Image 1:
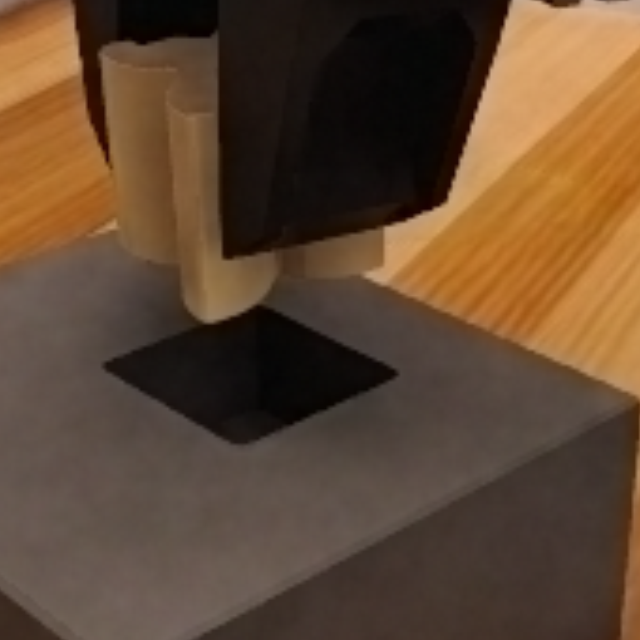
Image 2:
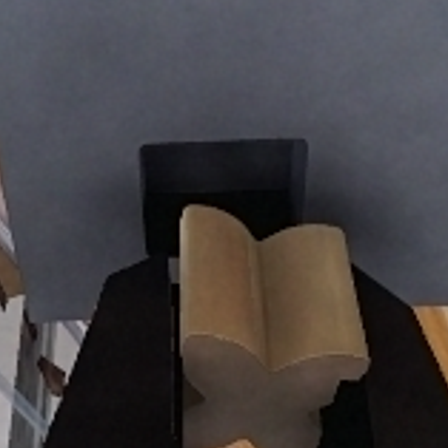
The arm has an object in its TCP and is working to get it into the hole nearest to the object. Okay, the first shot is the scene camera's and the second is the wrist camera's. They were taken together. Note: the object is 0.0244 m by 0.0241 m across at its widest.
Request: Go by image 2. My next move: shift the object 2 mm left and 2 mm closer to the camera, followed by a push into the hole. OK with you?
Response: Not yet. Tilt the object's tail end 6.1° farther from the camera, pivoting on its leading end. Roll it 13.4° counterclockwise, as seen from its tail end. Then make that move, and push it straight in.

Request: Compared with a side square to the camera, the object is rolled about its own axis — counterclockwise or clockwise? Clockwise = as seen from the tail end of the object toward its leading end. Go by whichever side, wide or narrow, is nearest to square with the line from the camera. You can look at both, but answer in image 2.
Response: clockwise
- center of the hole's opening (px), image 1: (249, 369)
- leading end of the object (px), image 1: (249, 253)
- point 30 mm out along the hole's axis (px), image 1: (250, 133)
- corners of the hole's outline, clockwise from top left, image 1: (95, 364), (258, 302), (405, 374), (239, 448)
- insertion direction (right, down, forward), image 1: [0.00, 0.94, 0.35]
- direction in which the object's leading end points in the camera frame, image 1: [0.06, 0.90, 0.43]
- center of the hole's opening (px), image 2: (223, 201)
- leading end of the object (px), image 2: (246, 274)
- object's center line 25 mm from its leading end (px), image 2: (257, 405)
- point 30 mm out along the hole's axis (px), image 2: (236, 355)
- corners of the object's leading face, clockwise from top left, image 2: (185, 201), (346, 226), (300, 339), (153, 317)
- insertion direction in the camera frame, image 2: [-0.03, -0.67, 0.74]
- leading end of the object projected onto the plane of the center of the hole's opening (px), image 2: (239, 210)
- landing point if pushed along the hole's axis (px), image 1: (248, 356)

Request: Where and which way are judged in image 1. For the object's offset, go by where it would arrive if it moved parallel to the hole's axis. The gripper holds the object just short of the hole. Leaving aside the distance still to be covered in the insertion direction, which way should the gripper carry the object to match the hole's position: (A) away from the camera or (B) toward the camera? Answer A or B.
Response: B

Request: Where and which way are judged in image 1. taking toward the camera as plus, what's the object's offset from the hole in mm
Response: -3 mm
